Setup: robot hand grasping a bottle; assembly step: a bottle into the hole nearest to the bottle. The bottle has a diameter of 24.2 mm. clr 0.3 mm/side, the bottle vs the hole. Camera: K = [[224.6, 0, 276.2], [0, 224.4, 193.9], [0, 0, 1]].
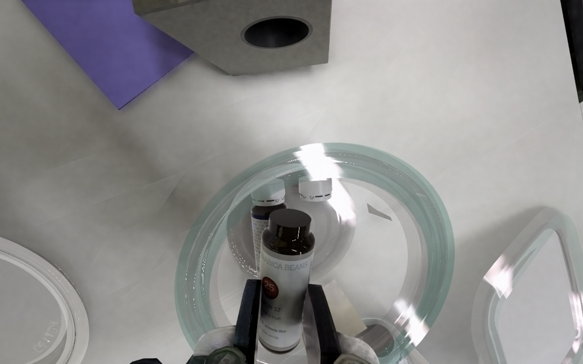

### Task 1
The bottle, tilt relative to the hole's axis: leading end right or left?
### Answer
right
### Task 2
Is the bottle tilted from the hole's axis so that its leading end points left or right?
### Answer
right
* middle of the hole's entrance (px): (276, 35)
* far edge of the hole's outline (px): (277, 47)
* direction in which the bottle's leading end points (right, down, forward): [0.07, -0.94, -0.35]
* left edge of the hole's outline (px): (244, 38)
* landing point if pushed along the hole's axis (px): (278, 25)
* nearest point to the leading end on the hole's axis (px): (287, 211)
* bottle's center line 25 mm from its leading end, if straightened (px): (293, 268)
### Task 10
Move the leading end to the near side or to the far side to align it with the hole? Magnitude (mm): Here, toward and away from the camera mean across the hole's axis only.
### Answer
7.5 mm to the far side
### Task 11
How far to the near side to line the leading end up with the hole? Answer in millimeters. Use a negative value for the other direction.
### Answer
-7.5
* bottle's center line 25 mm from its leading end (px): (285, 265)
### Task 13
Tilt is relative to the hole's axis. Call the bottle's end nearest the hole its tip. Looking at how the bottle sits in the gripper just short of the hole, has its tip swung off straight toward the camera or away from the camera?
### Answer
Its tip has swung 6° toward the camera.
